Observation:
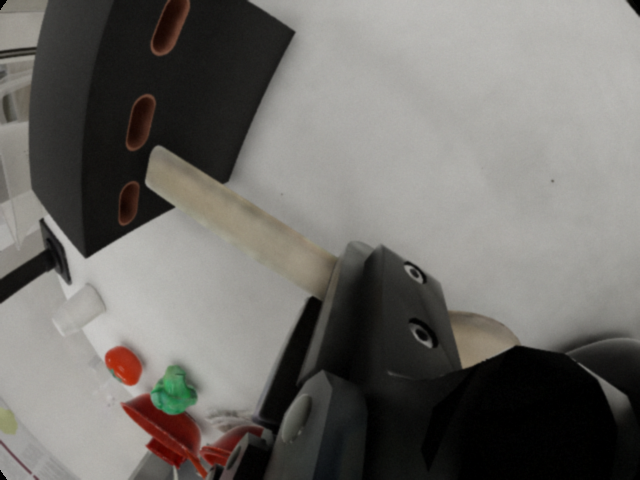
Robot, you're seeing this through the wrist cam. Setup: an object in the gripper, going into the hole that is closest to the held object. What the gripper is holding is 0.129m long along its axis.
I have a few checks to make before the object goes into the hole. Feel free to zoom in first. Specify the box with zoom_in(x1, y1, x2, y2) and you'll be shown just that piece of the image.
zoom_in(70, 40, 310, 280)
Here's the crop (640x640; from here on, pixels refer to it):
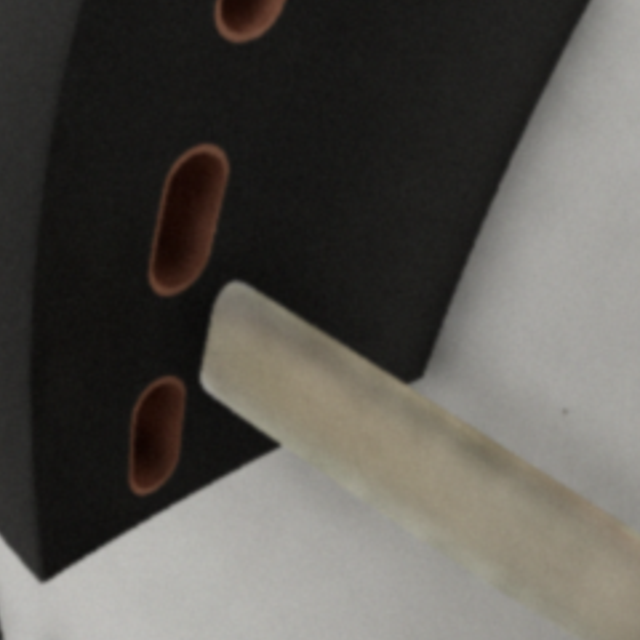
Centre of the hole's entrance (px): (188, 221)
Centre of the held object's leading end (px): (217, 333)
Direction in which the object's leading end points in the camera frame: [-0.85, -0.53, -0.05]
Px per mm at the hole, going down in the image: 9.8
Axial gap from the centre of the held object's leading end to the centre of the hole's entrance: 8.2 mm
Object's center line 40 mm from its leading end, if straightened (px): (526, 543)
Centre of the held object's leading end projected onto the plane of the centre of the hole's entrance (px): (173, 302)

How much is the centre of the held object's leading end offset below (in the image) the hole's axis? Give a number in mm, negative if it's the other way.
7.8

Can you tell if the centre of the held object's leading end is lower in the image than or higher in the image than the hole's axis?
Lower

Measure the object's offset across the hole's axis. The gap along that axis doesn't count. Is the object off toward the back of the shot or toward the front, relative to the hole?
Toward the back

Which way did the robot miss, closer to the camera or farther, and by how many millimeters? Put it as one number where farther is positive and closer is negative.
+5.3 mm

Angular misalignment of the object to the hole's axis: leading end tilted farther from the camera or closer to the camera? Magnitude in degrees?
Closer, 3°

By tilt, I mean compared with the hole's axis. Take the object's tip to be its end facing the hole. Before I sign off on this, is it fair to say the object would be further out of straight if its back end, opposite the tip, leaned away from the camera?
Yes
